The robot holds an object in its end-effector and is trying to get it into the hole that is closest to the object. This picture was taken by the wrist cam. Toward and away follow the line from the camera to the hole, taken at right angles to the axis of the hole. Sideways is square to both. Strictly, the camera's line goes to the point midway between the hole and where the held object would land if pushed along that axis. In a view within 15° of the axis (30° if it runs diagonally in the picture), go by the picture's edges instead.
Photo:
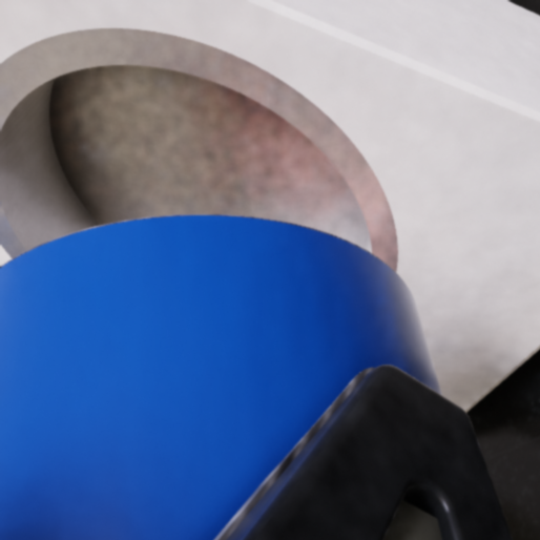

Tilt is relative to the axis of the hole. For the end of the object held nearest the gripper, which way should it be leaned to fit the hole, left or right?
left

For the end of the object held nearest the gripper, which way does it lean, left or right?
right

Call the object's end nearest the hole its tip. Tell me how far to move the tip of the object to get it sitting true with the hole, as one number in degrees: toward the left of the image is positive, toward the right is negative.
-18°

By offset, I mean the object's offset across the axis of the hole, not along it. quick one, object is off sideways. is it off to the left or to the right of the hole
to the right
